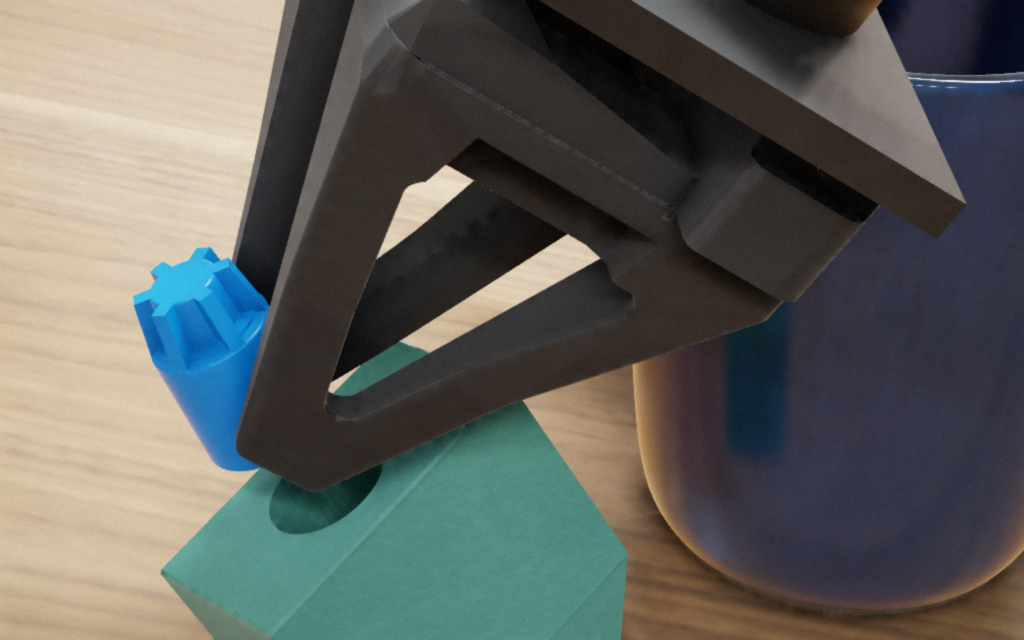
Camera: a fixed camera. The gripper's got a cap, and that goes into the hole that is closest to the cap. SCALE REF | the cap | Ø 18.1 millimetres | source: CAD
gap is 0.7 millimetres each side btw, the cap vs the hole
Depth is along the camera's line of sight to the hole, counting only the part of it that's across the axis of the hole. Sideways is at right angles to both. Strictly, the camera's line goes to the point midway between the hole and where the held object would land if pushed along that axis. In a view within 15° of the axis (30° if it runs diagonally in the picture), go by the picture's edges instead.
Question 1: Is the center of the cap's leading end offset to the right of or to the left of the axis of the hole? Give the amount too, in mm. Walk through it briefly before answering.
Leading end at x=265, y=430, hole at x=326, y=484
Gap along the axis ≈ 12.9 mm
Pushed straight in, it lands at x=311, y=489
Its miss has a component of 15.4 px left
Scale that way ≈ 6.82 px/mm
Offset = 15.4 / 6.82 = 2.3 mm
=> Left, 2.3 mm
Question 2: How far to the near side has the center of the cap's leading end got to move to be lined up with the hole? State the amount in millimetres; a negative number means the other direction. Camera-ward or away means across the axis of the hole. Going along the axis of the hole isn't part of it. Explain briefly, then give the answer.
Leading end at x=265, y=430, hole at x=326, y=484
Gap along the axis ≈ 12.9 mm
Pushed straight in, it lands at x=311, y=489
Its miss has a component of 5.0 px to the far side
Scale that way ≈ 3.73 px/mm
Offset = 5.0 / 3.73 = 1.3 mm
=> 1.3
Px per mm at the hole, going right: 6.8
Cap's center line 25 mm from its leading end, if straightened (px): x=173, y=310
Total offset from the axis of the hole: 2.6 mm
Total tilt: 7°
